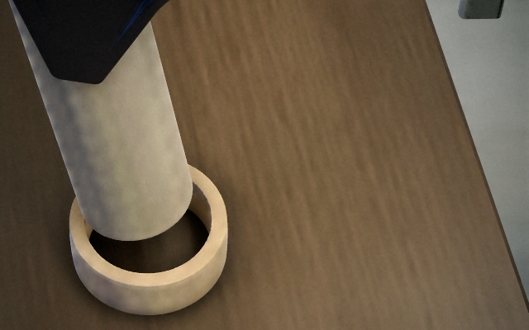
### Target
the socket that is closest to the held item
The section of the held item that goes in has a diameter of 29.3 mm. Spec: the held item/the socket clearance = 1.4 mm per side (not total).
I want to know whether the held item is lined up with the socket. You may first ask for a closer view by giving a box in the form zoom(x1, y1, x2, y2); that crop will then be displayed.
zoom(10, 20, 320, 330)
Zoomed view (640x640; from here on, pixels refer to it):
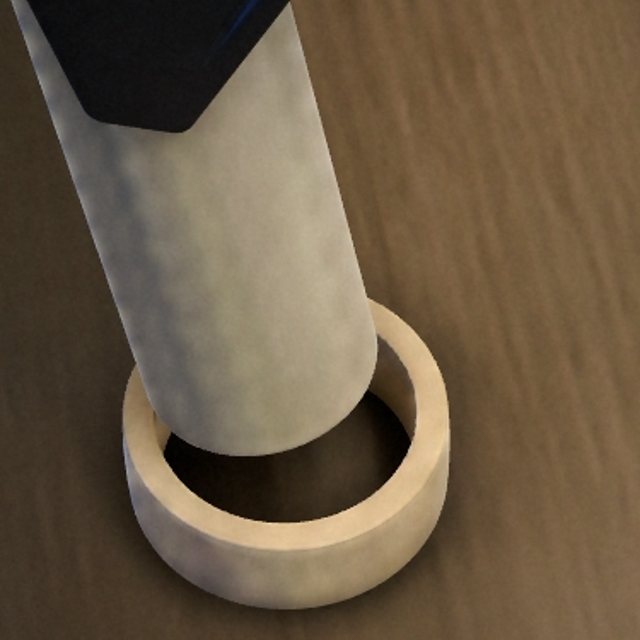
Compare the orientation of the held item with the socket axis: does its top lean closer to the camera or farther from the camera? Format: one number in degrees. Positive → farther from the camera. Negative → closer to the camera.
4
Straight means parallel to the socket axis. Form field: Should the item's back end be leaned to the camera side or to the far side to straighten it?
The back end should be leaned 4° to the camera side.
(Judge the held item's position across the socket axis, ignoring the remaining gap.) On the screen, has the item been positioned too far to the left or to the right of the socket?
It has been positioned too far to the left.
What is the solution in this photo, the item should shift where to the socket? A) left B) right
B
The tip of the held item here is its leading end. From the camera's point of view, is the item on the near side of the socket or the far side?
The far side.
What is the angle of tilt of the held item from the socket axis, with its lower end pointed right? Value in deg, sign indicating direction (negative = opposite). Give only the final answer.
8
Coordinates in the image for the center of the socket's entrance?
(285, 410)
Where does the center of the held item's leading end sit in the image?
(261, 363)
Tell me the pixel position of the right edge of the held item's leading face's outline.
(378, 346)
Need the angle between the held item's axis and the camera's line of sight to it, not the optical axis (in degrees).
39 degrees
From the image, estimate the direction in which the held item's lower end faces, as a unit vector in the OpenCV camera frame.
[0.12, 0.61, 0.78]
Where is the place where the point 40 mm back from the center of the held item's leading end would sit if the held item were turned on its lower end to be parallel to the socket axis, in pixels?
(250, 168)
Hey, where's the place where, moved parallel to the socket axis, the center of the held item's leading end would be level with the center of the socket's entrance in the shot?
(263, 386)
